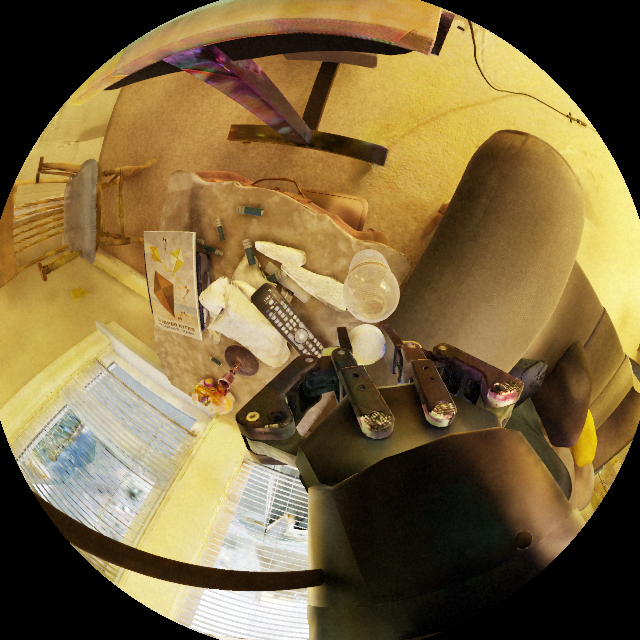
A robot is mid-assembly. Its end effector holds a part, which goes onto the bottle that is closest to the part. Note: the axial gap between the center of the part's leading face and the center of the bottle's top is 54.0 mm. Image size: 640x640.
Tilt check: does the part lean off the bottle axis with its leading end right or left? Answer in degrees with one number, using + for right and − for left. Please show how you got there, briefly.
Leading end at (364, 342)
10 mm back along its center line: (367, 348)
If it were straight, that would be at (364, 349)
The difference has a component of 2.8 px right
At about 1.4 px/mm, that's 2.8 / 1.4 = 2.0 mm
Its rear end leans asin(2.0 / 10) = 12° that way, so its leading end points left
So: -12

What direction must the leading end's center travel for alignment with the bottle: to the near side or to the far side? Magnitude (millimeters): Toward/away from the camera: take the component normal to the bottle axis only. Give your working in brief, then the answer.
Leading end at (364, 342), bottle at (372, 310)
Gap along the axis ≈ 54.0 mm
Pushed straight on, it lands at (365, 312)
Its miss has a component of 2.4 px to the far side
Scale that way ≈ 0.96 px/mm
Offset = 2.4 / 0.96 = 2.5 mm
So: Near side, 2.5 mm

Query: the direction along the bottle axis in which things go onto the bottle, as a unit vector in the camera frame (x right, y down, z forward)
[0.18, -0.44, 0.88]

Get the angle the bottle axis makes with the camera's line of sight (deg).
24°

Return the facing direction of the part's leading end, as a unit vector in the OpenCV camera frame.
[-0.01, -0.35, 0.94]
